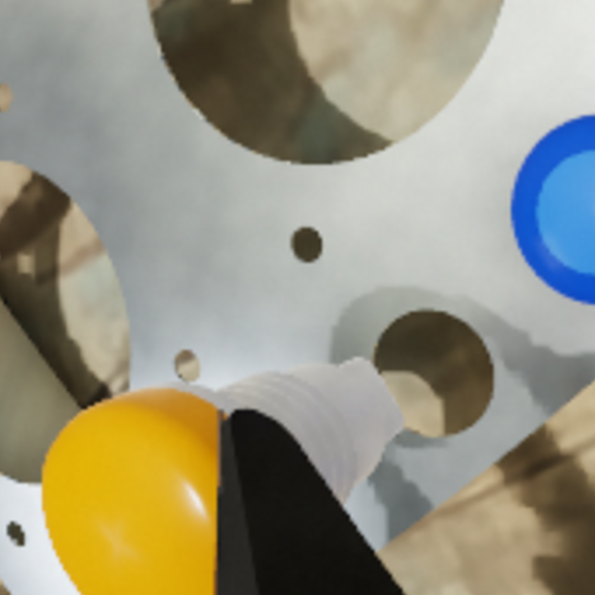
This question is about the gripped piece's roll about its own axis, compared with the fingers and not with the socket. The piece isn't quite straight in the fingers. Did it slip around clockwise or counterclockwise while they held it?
It slipped around clockwise, 13.6 degrees.
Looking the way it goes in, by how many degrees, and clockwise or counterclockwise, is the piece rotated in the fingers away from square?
It's rotated 13.6° clockwise away from square.
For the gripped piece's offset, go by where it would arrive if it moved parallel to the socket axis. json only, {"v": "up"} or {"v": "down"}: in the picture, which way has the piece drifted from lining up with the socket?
{"v": "up"}
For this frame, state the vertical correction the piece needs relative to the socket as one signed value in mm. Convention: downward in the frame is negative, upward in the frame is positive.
-1.2 mm
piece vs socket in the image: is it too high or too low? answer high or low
high
